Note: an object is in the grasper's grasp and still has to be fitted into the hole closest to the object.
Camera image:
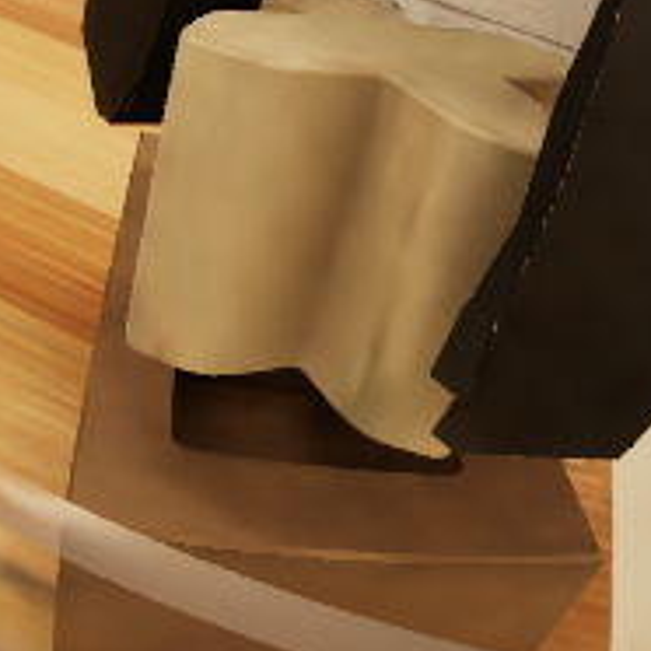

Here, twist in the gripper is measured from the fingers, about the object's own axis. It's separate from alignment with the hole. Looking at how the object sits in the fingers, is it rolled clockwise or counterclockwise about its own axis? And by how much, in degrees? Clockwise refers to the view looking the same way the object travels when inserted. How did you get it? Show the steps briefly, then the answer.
Across its leading end, its midline runs from (178,267) to (465,368)
Square in the fingers, that would run from (228,238) to (430,413)
So it's rolled about 33° counterclockwise
Answer: 33° counterclockwise

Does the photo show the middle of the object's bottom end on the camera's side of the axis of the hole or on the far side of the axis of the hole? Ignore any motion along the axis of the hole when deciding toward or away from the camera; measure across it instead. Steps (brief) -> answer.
Leading end at (319,319), hole at (311,370)
Gap along the axis ≈ 10.6 mm
Pushed straight in, it lands at (290,410)
Its miss has a component of 44.1 px towards the camera
Scale that way ≈ 6.9 px/mm
Offset = 44.1 / 6.9 = 6.4 mm
Answer: Camera's side

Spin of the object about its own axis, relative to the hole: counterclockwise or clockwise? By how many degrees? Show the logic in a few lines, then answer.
Across its leading end, its midline runs from (178,267) to (465,368)
Matched to the hole, that would run from (167,295) to (461,337)
So it's rolled about 20° clockwise
Answer: 20° clockwise

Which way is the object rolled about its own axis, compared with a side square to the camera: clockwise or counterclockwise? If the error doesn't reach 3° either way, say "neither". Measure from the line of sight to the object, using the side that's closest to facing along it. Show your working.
Across its leading end, its midline runs from (178,267) to (465,368)
Square to the camera, that would run from (175,271) to (465,362)
So it's rolled about 4° clockwise
Answer: Clockwise

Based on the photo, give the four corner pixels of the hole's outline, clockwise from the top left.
(181,273), (415,310), (468,477), (169,446)

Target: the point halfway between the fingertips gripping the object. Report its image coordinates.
(337,229)

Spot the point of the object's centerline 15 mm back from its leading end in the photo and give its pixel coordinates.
(368,162)
